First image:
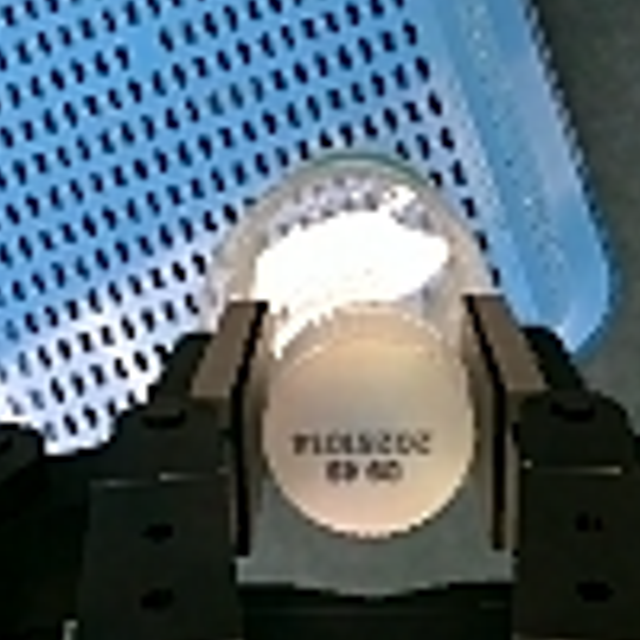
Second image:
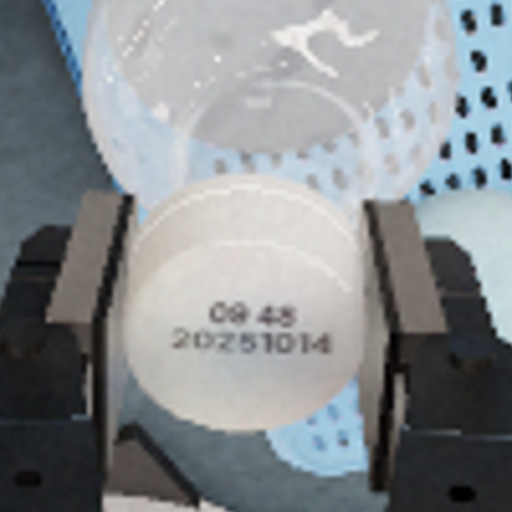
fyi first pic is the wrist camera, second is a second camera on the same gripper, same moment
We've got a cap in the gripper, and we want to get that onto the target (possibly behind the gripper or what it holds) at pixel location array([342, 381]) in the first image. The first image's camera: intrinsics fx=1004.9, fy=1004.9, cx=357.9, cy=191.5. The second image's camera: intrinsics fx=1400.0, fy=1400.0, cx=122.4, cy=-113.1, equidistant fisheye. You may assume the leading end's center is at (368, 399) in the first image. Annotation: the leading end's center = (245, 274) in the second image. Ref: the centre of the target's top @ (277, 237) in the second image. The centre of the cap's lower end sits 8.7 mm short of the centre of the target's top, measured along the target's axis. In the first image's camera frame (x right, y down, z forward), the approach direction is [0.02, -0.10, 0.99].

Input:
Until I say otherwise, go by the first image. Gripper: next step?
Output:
Tilt the cap's rear end 3° nearer to the camera, pivoting on its leading end. Move the cap 4.2 mm to the left. Then slide it straight on.
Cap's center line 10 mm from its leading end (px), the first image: (368, 424)
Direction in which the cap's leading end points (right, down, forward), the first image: [0.00, -0.15, 0.99]
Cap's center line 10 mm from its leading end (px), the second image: (244, 321)
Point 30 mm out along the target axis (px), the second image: (282, 387)
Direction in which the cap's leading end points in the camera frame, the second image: [0.08, -0.32, 0.94]
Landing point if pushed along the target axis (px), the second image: (245, 235)
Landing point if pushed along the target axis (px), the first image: (368, 382)
